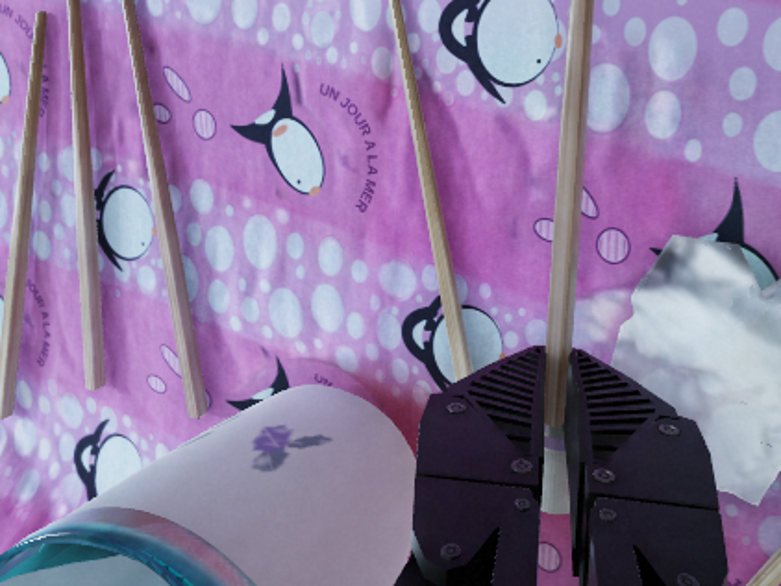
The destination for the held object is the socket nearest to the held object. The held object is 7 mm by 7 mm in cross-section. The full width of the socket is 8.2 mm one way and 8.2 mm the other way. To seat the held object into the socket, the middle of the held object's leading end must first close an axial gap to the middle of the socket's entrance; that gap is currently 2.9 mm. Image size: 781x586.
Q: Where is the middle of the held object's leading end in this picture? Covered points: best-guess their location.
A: [553, 425]
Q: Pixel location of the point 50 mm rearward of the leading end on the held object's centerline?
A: [563, 281]
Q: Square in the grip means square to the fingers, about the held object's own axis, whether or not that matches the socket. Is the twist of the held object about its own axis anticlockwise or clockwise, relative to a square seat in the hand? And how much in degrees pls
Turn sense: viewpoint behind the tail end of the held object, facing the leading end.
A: Hard to tell from this view: somewhere between 54° clockwise and 19° clockwise. I'd look again from closer, or from another side.
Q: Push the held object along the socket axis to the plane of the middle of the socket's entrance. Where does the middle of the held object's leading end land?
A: [553, 433]
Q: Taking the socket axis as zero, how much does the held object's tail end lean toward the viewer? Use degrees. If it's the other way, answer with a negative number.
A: +1
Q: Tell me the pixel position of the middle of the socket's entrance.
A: [557, 431]
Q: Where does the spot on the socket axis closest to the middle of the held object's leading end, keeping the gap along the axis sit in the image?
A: [558, 423]
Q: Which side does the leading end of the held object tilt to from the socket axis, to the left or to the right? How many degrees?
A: Left, 1°
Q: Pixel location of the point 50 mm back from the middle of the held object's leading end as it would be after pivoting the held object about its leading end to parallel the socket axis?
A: [560, 280]
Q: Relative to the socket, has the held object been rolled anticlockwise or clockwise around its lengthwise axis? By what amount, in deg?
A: Unclear from this view: probably between 44° clockwise and 9° clockwise. A closer look or another angle would help.
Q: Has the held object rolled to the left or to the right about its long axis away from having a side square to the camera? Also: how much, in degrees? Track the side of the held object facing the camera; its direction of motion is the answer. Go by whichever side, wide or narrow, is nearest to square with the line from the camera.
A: Hard to tell from this view: somewhere between 28° left and 6° right. A closer look or another angle would help.
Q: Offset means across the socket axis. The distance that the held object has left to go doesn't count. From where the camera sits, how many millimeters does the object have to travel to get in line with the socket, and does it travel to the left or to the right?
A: 1.5 mm, to the right
